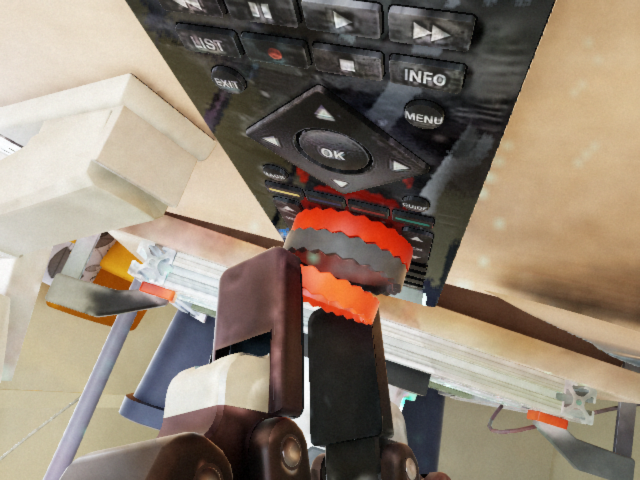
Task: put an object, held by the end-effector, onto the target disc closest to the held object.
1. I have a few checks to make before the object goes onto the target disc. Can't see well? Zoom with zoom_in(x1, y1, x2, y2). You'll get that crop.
zoom_in(220, 140, 510, 430)
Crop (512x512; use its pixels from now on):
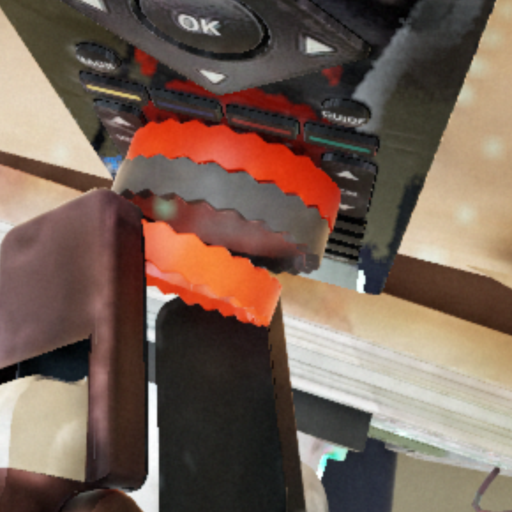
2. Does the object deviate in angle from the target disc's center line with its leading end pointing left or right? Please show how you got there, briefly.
Leading end at (179, 245)
10 mm back along its center line: (154, 308)
If it were straight, that would be at (158, 309)
The difference has a component of 4.8 px left
At about 6.79 px/mm, that's 4.8 / 6.79 = 0.7 mm
Its tail end leans asin(0.7 / 10) = 4° that way, so its leading end points right
Answer: Right
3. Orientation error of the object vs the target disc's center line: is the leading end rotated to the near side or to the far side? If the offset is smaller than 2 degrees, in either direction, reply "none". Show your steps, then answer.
If it were straight, the object would be seen about 78° from end-on
It's seen about 82° from end-on
Its tail end leans 82 - 78 = 4° to the far side, so its leading end points to the near side
Answer: Near side
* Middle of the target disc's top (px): (211, 237)
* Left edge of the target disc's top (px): (105, 204)
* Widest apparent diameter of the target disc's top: 221 px
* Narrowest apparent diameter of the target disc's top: 51 px
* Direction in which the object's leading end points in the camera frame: [0.37, -0.91, 0.21]
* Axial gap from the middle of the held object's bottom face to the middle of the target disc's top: 2.3 mm
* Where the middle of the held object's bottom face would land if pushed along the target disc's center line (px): (183, 231)
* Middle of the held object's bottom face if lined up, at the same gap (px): (206, 252)
